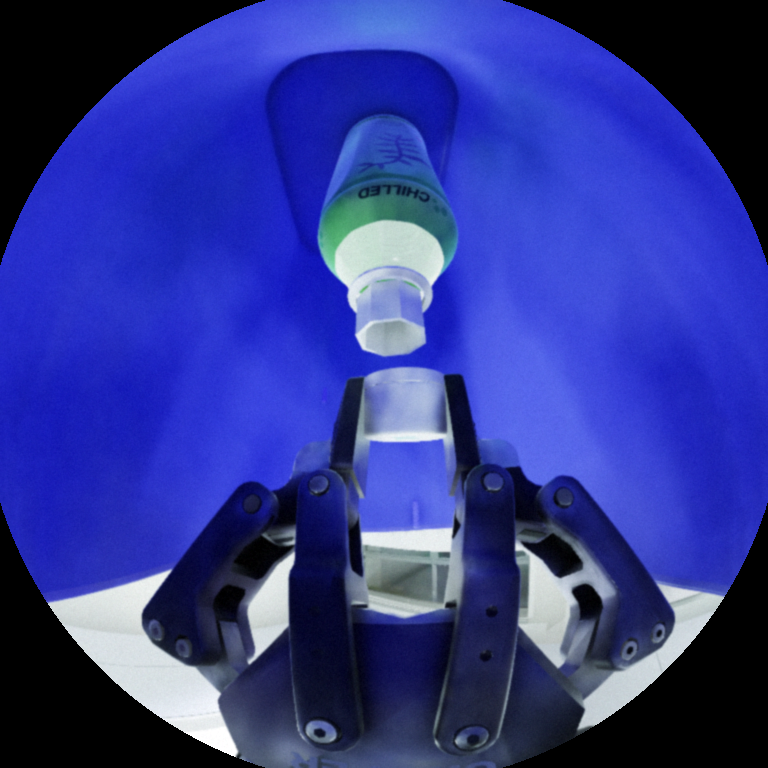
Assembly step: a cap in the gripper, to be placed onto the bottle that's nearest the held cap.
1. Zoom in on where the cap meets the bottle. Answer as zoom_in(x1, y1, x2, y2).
zoom_in(300, 260, 510, 470)
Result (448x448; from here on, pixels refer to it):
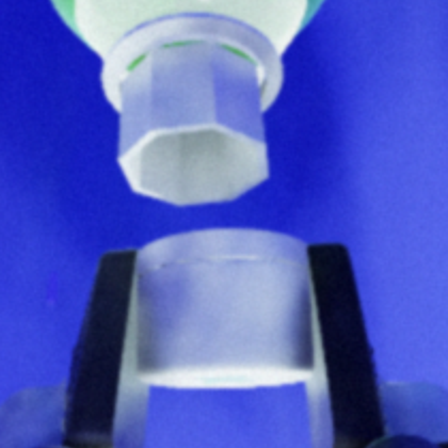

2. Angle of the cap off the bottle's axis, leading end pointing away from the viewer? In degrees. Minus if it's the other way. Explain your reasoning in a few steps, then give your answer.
If it were straight, the cap would be seen about 66° from end-on
It's seen about 72° from end-on
Its tail end leans 72 - 66 = 6° away from the viewer, so its leading end points toward the viewer
Answer: -6

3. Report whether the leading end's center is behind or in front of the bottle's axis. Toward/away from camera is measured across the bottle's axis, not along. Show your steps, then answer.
Leading end at [223, 257], bottle at [195, 168]
Gap along the axis ≈ 10.9 mm
Pushed straight on, it lands at [221, 200]
Its miss has a component of 33.0 px away from the viewer
Scale that way ≈ 3.04 px/mm
Offset = 33.0 / 3.04 = 10.9 mm
Answer: behind
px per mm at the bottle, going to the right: 6.2
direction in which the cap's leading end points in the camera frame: [-0.01, -0.95, 0.30]
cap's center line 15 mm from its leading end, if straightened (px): [227, 343]
